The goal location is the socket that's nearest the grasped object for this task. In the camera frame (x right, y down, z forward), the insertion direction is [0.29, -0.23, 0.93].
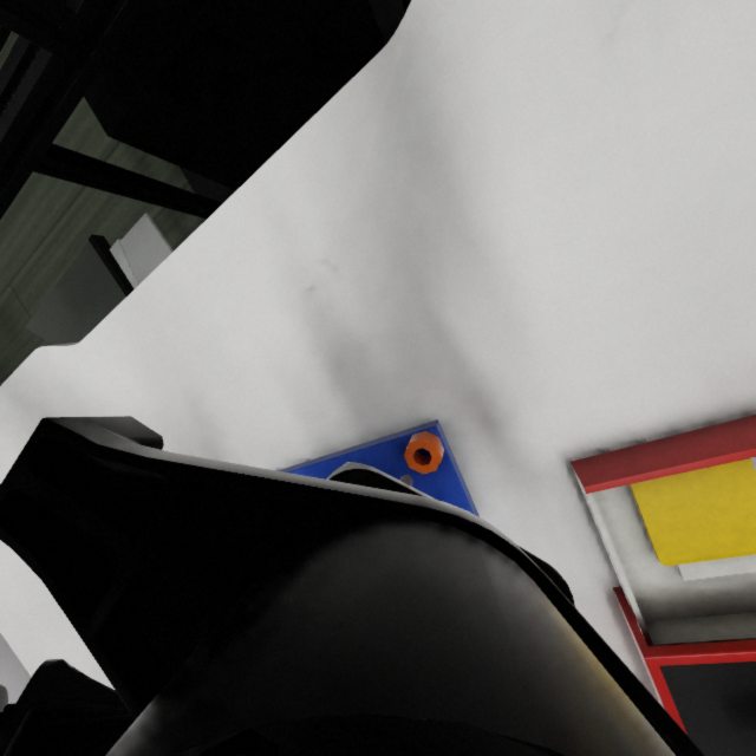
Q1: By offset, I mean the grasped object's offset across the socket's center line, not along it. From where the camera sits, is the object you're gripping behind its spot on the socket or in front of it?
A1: Behind

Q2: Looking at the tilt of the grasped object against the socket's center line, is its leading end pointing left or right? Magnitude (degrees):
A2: Unclear from this view: somewhere between 17° left and 11° right. I'd look again from closer, or from another side.
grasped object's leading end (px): (407, 477)
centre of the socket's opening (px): (422, 456)
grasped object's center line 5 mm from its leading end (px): (405, 482)
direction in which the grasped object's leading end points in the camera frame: [0.24, -0.24, 0.94]
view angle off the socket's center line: 28°
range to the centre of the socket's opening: 19.4 cm
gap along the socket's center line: 10.8 mm
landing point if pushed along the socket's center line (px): (411, 467)
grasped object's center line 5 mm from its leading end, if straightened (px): (405, 482)
